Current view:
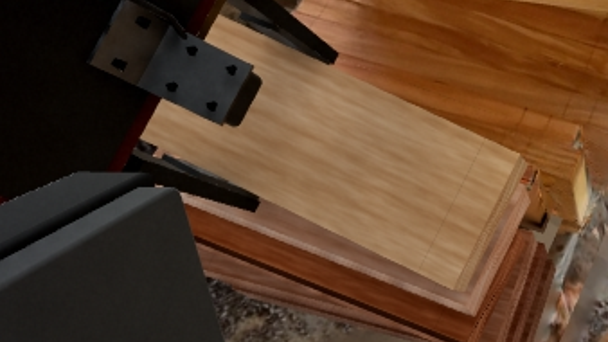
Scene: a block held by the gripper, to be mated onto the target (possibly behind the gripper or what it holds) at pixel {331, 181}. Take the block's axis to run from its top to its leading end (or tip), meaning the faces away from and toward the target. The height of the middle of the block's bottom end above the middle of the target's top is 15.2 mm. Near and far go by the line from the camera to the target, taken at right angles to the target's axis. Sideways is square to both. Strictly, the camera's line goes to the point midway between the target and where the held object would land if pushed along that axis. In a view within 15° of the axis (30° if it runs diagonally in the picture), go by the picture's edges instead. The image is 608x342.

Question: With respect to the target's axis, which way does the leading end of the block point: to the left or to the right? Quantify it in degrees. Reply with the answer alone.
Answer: right, 11.1 degrees
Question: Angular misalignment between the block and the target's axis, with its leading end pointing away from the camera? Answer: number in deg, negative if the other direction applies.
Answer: 8.0
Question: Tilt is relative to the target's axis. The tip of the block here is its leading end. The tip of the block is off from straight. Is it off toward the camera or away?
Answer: away
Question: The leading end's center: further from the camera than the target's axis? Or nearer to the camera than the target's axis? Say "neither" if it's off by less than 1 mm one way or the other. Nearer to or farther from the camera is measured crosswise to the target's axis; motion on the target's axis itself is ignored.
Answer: further
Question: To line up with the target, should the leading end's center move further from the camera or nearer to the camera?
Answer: nearer
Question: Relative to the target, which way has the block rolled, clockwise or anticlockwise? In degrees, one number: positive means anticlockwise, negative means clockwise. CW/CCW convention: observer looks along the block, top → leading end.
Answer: -4.3
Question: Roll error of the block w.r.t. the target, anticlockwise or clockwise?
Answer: clockwise
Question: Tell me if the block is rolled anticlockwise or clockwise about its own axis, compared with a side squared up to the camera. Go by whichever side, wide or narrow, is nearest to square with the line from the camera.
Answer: anticlockwise
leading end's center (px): [331, 149]
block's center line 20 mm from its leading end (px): [312, 139]
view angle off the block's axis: 29.5 degrees
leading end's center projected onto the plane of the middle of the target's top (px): [342, 162]
